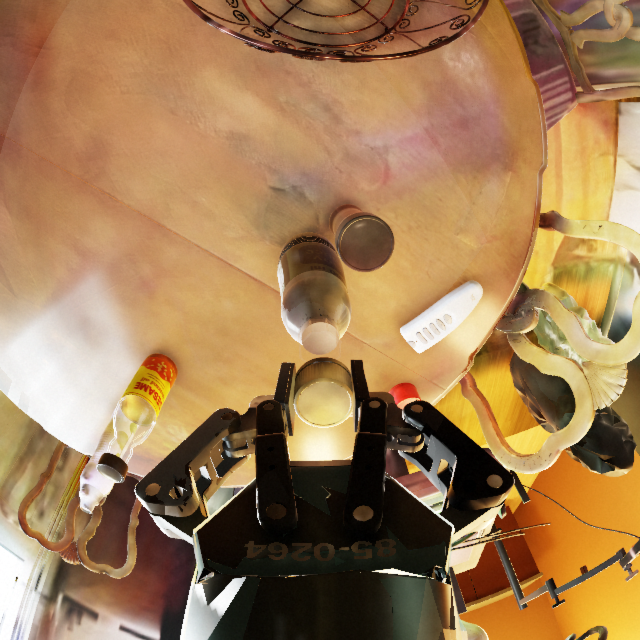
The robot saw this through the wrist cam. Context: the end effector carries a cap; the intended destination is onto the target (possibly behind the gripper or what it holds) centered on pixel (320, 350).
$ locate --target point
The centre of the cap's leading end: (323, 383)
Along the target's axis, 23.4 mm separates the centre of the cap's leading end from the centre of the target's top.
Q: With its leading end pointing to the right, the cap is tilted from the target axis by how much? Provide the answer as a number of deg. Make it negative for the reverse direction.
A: +2.6
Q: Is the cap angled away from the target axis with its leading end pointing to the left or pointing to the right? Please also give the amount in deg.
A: Right, 2.6°
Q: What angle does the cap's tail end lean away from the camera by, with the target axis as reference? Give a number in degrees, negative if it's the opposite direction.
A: -7.0
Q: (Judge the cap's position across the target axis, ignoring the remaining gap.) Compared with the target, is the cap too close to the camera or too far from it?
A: Too far
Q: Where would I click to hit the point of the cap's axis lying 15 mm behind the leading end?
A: (323, 398)
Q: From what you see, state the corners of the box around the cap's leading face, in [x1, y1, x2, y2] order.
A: [294, 357, 352, 407]
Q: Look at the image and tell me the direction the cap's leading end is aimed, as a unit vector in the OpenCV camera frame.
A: [-0.01, -0.36, 0.93]
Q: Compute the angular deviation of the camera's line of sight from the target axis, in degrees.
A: 33.3°
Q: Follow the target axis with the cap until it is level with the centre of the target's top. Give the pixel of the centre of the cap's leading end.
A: (320, 359)
